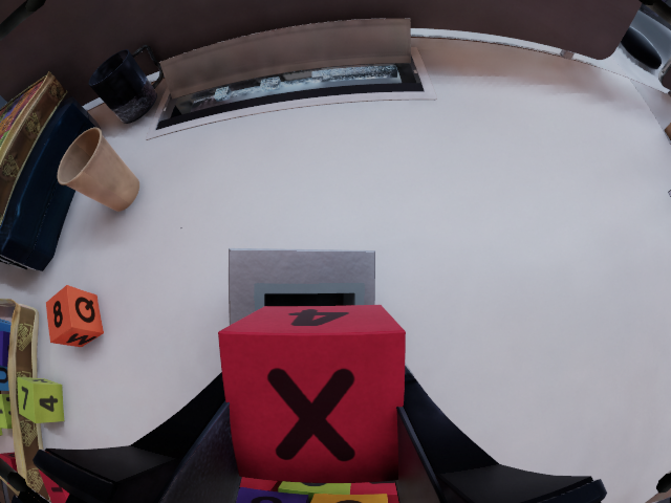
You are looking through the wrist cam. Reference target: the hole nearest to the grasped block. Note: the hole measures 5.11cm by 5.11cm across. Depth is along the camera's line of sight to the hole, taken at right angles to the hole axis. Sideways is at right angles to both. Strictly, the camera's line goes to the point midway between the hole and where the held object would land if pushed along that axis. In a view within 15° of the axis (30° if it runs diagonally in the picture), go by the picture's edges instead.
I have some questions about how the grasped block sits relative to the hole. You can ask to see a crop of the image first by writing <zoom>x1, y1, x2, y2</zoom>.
<zoom>220, 220, 430, 430</zoom>
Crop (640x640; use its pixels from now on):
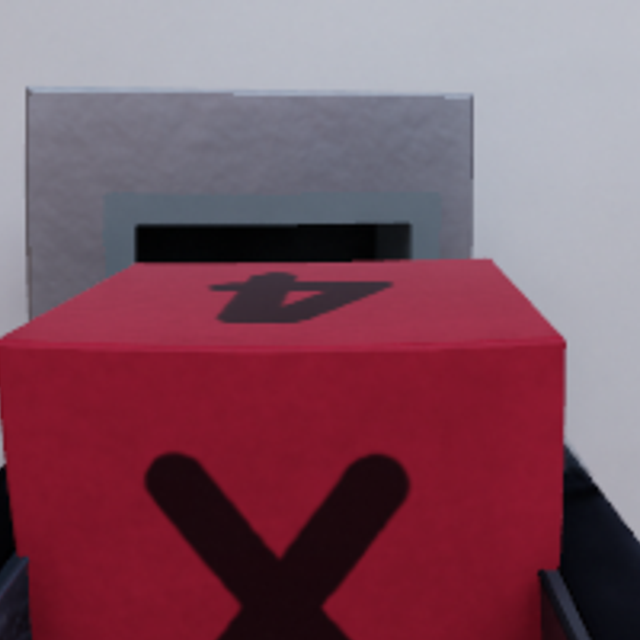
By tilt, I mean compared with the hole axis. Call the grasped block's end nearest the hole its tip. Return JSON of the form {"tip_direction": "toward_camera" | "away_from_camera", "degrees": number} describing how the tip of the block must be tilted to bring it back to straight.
{"tip_direction": "toward_camera", "degrees": 7}
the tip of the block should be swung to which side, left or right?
left
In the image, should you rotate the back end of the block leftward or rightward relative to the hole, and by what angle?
Rightward, 13°
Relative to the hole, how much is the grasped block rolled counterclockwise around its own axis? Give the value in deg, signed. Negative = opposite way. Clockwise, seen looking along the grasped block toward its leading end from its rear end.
+2
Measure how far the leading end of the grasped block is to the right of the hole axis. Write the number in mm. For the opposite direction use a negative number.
-0.7
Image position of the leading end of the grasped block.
(315, 434)
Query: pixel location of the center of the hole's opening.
(276, 361)
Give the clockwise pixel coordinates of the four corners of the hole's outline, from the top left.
(135, 224), (411, 222), (407, 478), (143, 492)
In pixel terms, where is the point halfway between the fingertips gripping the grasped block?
(304, 418)
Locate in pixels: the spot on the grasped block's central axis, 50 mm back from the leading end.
(281, 607)
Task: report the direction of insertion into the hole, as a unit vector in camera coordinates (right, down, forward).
[-0.23, 0.04, 0.97]
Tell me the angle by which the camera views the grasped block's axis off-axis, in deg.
19°
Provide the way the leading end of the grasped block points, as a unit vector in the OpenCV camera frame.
[0.02, 0.04, 1.00]
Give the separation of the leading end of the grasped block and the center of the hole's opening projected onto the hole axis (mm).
41.6 mm
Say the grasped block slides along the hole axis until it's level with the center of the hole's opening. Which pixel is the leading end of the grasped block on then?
(273, 363)
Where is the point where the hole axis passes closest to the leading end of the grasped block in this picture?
(320, 432)
